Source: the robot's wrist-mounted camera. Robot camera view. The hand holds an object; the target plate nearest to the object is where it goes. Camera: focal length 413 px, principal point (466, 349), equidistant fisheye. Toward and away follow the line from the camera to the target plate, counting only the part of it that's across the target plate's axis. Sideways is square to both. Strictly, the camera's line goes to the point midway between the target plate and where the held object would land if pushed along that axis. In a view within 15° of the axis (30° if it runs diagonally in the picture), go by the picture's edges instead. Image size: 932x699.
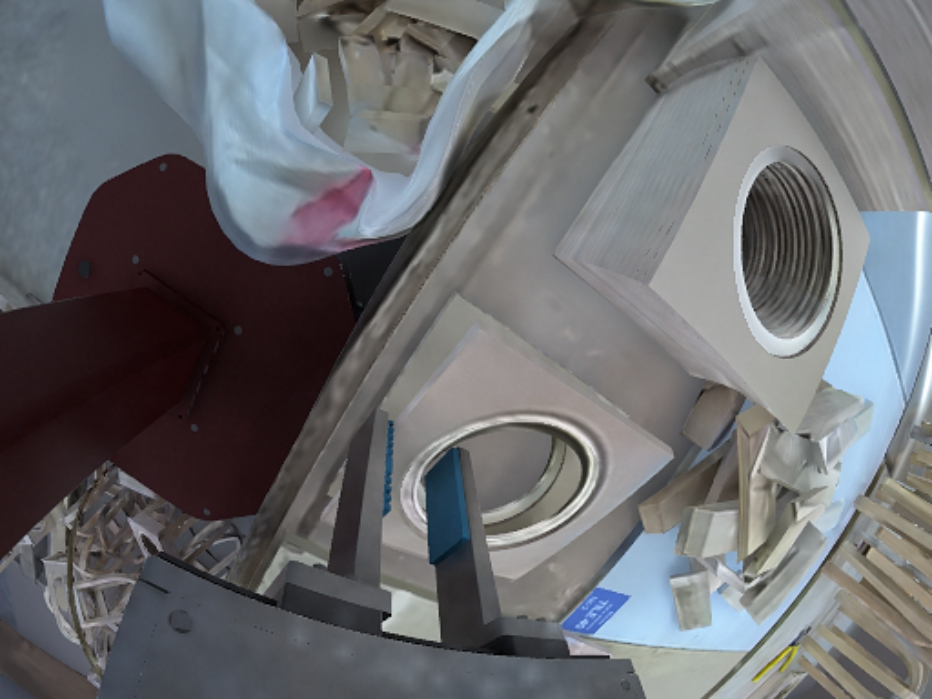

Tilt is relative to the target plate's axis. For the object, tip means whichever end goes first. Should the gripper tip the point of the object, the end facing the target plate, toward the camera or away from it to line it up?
Away from it
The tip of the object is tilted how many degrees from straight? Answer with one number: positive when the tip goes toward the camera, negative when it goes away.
+14°
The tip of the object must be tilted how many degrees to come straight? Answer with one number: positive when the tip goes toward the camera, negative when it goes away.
-14°
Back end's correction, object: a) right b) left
a
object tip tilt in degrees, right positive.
12
